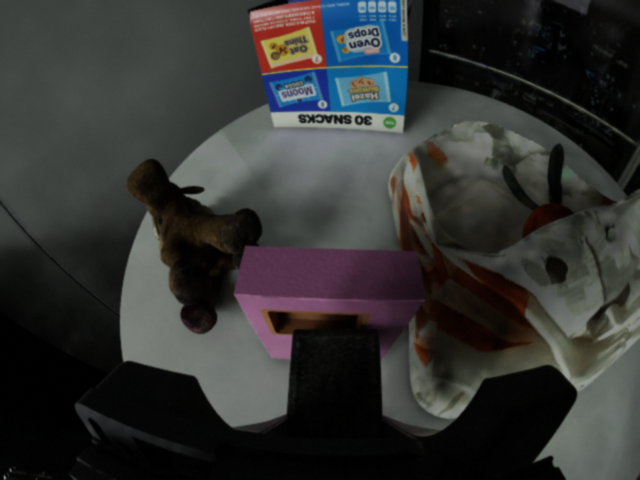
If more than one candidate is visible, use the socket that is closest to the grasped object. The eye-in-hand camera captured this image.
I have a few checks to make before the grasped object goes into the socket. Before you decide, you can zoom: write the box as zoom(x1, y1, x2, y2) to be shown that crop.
zoom(240, 230, 490, 480)
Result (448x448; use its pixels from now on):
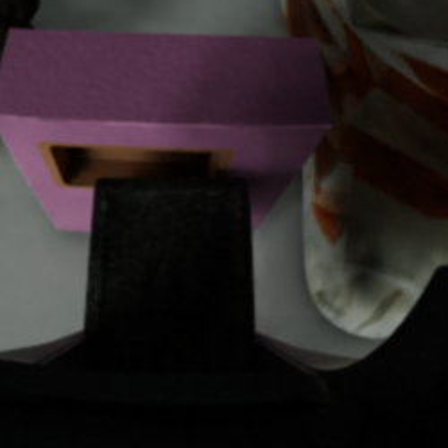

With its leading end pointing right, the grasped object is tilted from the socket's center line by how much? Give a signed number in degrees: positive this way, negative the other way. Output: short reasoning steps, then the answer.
Leading end at (172, 191)
50 mm back along its center line: (170, 341)
If it were straight, that would be at (168, 341)
The difference has a component of 1.5 px right
At about 3.34 px/mm, that's 1.5 / 3.34 = 0.4 mm
Its tail end leans asin(0.4 / 50) = 0° that way
Final answer: 0

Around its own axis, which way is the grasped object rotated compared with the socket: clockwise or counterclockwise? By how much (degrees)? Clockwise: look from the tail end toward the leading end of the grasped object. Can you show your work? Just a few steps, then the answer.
Across its leading end, its midline runs from (102, 191) to (243, 190)
Matched to the socket, that would run from (101, 189) to (242, 192)
So it's rolled about 5° counterclockwise
Final answer: 5 deg counterclockwise

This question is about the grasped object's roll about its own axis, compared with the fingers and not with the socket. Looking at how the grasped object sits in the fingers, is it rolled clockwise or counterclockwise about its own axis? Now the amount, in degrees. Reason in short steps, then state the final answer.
Across its leading end, its midline runs from (102, 191) to (243, 190)
Square in the fingers, that would run from (102, 190) to (243, 191)
So it's rolled about 2° counterclockwise
Final answer: 2 deg counterclockwise

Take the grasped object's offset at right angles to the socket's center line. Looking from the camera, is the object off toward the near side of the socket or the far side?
Far side

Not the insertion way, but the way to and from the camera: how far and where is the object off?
9.3 mm too far from the camera

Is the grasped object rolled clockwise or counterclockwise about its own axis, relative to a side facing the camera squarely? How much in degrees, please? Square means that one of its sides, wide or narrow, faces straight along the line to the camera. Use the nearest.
2 deg counterclockwise

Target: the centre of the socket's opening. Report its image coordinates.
(135, 171)

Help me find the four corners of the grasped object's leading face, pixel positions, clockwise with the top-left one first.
(94, 175), (248, 173), (239, 203), (109, 204)

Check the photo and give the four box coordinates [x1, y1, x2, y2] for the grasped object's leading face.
[94, 173, 248, 204]

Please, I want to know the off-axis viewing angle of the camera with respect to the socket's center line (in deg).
69

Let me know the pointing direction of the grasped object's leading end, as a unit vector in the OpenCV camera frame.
[0.03, -0.78, 0.62]

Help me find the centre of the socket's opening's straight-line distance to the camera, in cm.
16.1 cm

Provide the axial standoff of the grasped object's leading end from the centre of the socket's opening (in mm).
3.3

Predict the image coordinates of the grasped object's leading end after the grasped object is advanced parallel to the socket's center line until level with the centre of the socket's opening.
(172, 182)

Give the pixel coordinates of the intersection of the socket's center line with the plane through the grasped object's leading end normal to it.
(135, 181)
